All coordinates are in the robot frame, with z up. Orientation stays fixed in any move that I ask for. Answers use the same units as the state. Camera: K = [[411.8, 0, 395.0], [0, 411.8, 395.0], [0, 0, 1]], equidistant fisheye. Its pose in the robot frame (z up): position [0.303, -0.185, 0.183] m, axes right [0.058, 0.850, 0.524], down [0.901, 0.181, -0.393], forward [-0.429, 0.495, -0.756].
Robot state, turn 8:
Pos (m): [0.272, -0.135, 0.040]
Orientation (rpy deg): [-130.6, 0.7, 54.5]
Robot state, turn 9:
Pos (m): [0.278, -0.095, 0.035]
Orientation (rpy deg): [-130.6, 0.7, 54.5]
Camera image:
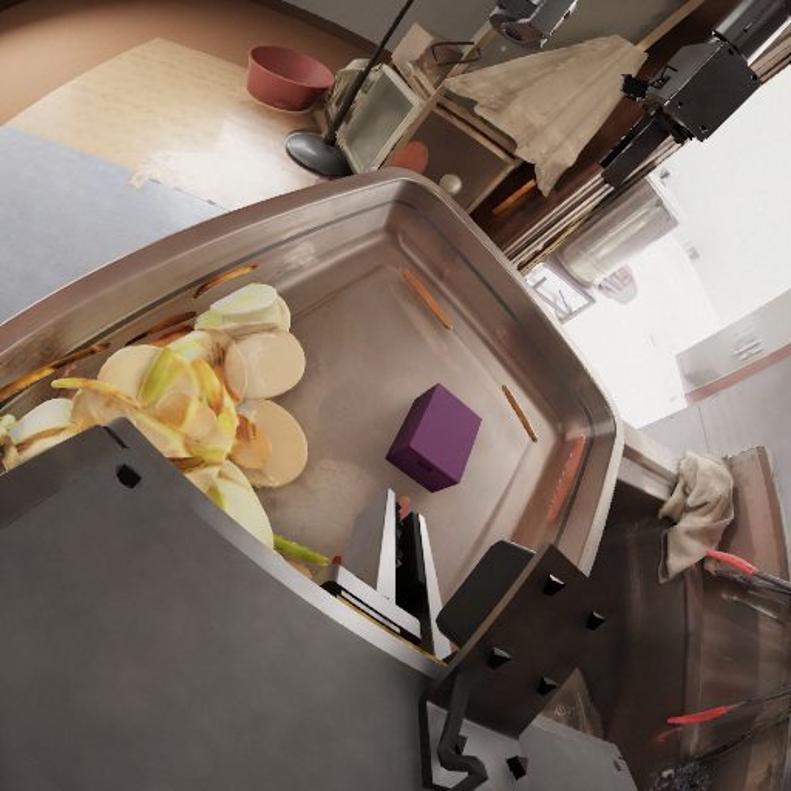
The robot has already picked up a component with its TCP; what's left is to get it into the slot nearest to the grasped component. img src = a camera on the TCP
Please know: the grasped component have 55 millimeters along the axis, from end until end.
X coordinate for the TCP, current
0.278 m
